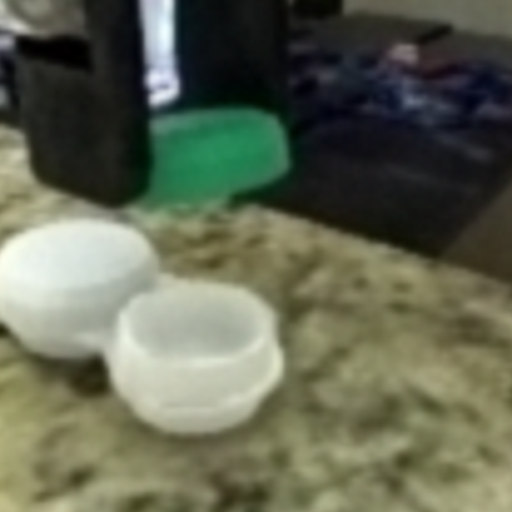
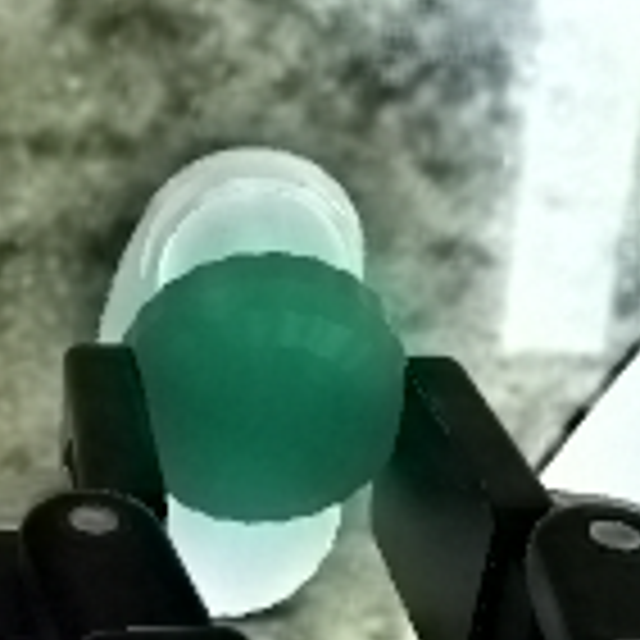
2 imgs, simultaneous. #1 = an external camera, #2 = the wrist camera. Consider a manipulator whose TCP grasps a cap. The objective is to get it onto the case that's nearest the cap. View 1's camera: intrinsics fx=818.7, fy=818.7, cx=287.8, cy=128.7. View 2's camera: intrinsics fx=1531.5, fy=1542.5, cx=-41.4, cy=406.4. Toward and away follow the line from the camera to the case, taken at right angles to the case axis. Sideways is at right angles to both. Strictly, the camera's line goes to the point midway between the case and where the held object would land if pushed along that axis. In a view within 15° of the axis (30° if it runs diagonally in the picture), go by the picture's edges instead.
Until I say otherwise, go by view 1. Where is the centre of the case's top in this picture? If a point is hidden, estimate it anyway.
[197, 318]
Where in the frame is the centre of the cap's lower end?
[195, 181]
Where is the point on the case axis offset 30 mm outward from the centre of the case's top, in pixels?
[198, 153]
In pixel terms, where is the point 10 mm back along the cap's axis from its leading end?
[185, 122]
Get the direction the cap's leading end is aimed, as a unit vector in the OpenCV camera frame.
[0.14, 0.98, 0.15]
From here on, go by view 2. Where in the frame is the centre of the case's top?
[253, 283]
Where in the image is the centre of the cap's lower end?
[258, 373]
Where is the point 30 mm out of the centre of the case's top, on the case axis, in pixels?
[284, 374]
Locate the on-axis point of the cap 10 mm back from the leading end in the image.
[265, 428]
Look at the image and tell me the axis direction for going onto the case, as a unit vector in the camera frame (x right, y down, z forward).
[0.07, -0.40, 0.92]
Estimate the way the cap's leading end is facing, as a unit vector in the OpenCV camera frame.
[0.08, -0.60, 0.79]
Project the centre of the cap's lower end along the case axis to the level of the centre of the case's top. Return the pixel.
[236, 300]
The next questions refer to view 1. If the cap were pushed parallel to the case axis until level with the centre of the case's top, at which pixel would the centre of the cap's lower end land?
[194, 309]
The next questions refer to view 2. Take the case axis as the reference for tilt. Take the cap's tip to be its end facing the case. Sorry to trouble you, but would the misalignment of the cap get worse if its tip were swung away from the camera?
No
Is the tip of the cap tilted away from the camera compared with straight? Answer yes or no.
no
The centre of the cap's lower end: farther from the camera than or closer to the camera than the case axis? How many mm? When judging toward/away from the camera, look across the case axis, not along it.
Farther, 2 mm
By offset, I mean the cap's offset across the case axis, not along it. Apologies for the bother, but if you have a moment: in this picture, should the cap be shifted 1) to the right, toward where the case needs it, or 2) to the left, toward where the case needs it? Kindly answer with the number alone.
1
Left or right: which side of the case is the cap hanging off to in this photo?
left
